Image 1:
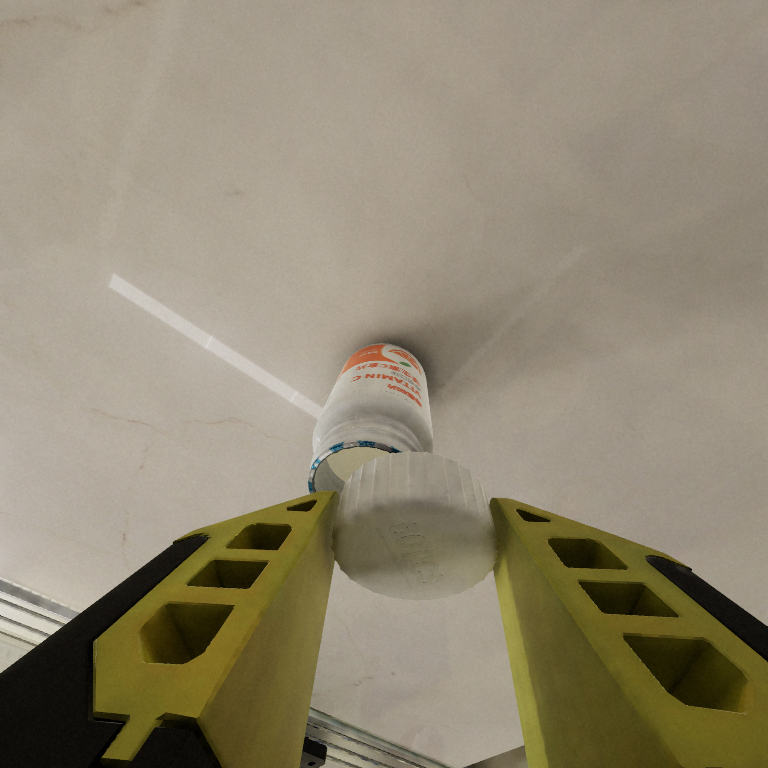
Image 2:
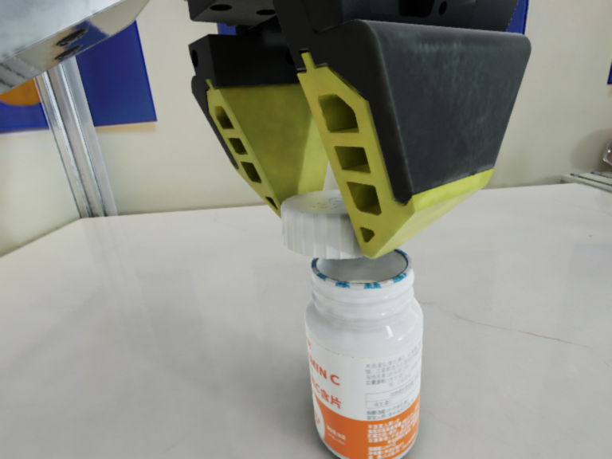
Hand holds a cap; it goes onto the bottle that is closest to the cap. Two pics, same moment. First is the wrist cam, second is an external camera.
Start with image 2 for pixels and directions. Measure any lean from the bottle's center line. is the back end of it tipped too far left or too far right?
right
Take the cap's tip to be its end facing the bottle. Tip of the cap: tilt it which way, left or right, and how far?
2° to the right
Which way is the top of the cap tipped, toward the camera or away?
away
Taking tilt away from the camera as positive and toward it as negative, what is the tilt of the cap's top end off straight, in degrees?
+3°
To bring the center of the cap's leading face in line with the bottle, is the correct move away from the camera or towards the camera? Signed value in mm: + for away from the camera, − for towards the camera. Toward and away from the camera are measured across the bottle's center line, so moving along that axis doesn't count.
-11
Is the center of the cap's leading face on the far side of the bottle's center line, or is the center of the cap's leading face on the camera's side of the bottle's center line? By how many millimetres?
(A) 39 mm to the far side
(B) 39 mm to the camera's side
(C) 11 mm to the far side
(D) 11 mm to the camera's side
C
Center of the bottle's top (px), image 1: [365, 490]
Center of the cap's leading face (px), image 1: [412, 506]
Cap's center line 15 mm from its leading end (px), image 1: [413, 555]
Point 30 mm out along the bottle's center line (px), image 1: [349, 589]
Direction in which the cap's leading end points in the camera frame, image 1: [0.06, -0.48, 0.87]
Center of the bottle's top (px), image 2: [360, 260]
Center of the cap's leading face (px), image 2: [336, 238]
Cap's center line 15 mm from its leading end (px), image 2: [336, 200]
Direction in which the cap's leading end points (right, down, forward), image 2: [0.04, 0.95, 0.30]
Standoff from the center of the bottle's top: 4 mm
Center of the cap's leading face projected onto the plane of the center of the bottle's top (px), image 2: [337, 248]
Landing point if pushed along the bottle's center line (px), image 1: [412, 496]
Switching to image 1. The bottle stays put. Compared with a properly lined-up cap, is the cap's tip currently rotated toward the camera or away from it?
The tip is rotated 3° toward the camera.
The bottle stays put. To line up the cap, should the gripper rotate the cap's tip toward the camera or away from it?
Rotate the tip 3° away from the camera.
